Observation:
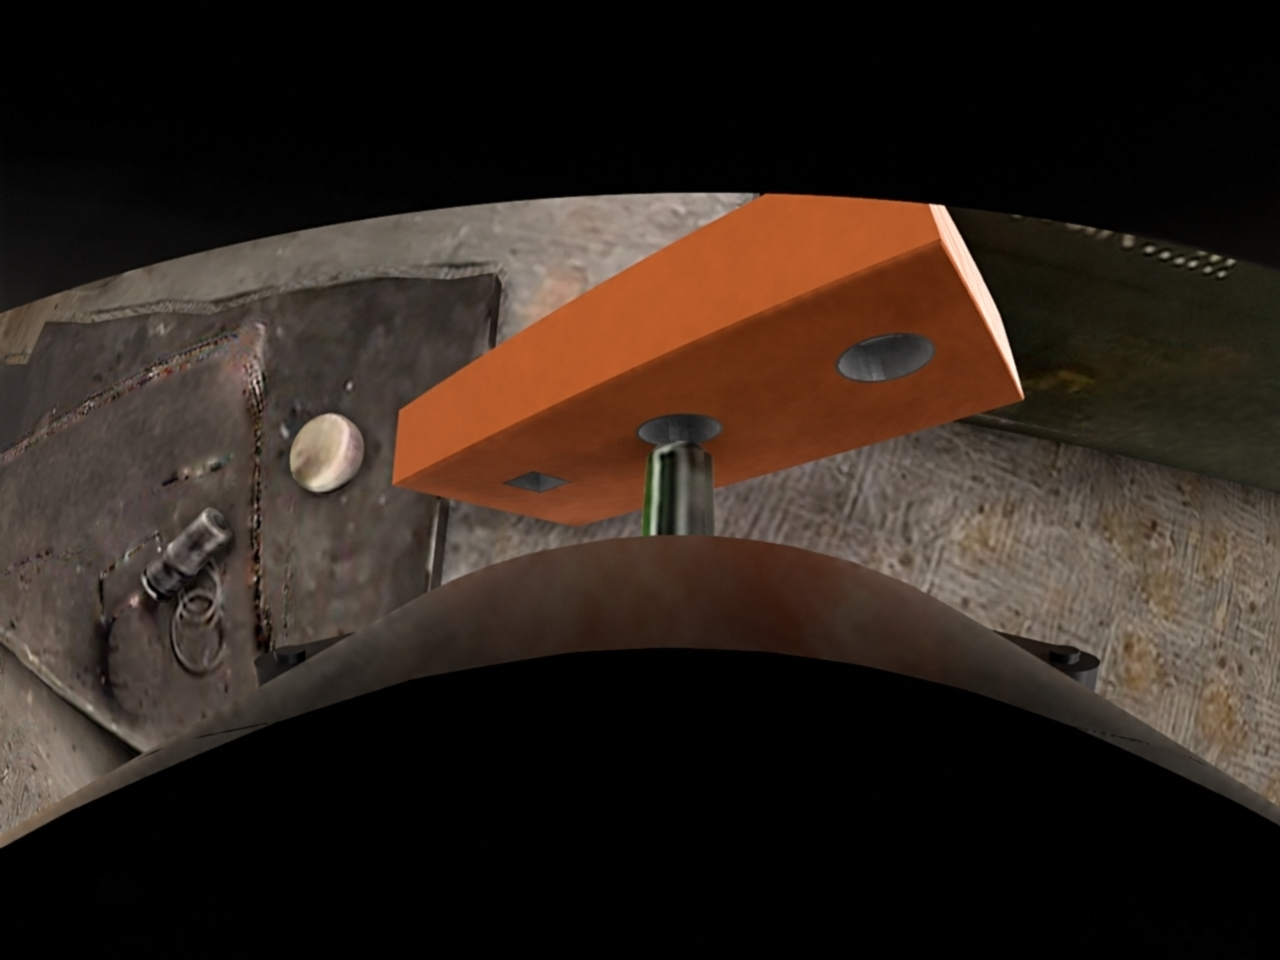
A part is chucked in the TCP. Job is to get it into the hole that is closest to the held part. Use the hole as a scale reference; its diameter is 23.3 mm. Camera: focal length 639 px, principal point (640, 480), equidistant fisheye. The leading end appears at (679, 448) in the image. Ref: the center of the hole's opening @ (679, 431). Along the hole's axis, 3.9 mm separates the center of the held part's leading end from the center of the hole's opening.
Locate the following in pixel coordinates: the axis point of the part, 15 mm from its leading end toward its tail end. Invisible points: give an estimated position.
(679, 498)
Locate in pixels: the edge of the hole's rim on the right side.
(719, 428)
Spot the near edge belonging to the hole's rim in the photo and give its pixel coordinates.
(678, 415)
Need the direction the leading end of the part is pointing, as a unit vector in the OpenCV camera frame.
[0.03, -0.96, 0.27]
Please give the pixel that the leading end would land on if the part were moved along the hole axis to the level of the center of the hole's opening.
(678, 436)
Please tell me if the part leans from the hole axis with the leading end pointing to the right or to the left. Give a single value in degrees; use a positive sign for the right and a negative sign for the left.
4
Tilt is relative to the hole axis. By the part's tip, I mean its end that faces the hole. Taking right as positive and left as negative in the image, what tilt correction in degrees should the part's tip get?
-4°
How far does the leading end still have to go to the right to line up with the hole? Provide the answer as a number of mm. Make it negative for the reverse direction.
0
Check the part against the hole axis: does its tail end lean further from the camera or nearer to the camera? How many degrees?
2 degrees further
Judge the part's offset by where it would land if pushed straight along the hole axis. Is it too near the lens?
No
